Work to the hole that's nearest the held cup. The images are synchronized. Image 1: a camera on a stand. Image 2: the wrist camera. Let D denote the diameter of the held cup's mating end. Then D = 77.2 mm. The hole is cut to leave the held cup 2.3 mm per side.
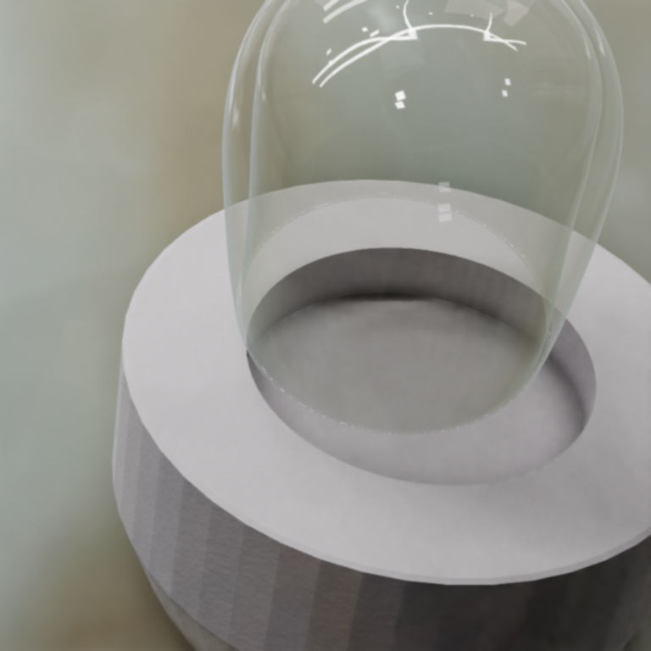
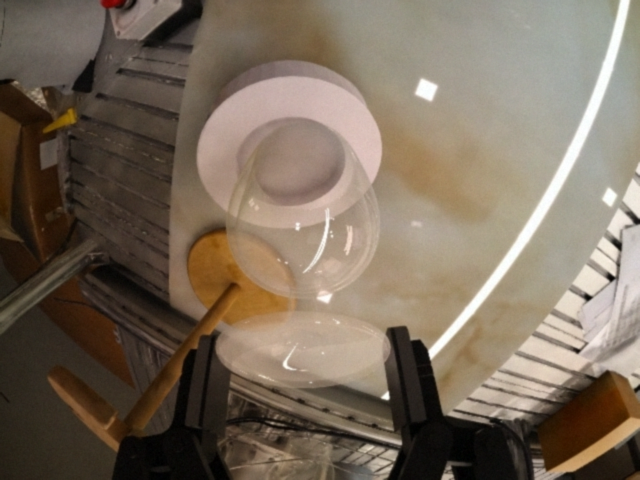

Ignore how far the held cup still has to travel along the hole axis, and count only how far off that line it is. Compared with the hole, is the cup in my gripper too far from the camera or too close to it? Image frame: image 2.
It's too close to the camera.
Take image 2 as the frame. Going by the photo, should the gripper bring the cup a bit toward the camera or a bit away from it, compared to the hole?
A bit away from the camera, 2.6 mm.
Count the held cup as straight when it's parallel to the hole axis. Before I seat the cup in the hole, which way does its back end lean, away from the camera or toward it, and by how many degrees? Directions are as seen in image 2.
Toward the camera, by 8 degrees.
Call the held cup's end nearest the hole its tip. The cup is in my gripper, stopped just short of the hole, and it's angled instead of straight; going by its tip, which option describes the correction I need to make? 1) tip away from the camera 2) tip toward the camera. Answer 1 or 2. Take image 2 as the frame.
2
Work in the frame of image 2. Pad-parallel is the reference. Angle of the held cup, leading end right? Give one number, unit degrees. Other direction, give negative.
0
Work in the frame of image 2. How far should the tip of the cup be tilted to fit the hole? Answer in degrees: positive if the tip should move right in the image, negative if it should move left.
-5°
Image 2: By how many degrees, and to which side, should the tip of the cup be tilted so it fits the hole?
5° to the left
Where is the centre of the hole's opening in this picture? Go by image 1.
(422,358)
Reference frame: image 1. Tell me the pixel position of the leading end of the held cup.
(394,310)
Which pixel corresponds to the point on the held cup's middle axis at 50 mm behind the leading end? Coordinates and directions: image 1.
(417,157)
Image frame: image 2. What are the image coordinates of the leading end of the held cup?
(303,169)
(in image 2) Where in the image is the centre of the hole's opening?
(290,166)
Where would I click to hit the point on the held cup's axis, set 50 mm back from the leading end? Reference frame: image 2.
(303,212)
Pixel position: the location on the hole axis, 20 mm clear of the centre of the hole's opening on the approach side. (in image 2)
(292,183)
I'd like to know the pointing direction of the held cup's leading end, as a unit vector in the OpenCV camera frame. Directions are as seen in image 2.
[-0.04, -0.69, 0.73]
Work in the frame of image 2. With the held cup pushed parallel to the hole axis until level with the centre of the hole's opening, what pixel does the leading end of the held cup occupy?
(302,161)
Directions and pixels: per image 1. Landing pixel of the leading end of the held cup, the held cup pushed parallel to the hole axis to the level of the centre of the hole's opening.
(388,340)
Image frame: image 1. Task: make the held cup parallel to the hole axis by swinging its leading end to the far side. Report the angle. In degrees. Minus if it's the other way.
-10
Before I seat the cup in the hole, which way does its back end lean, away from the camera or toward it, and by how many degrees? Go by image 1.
Toward the camera, by 10 degrees.
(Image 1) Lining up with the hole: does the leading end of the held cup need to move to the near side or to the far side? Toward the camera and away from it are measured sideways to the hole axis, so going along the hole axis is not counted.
near side
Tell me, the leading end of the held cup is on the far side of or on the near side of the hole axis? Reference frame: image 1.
far side
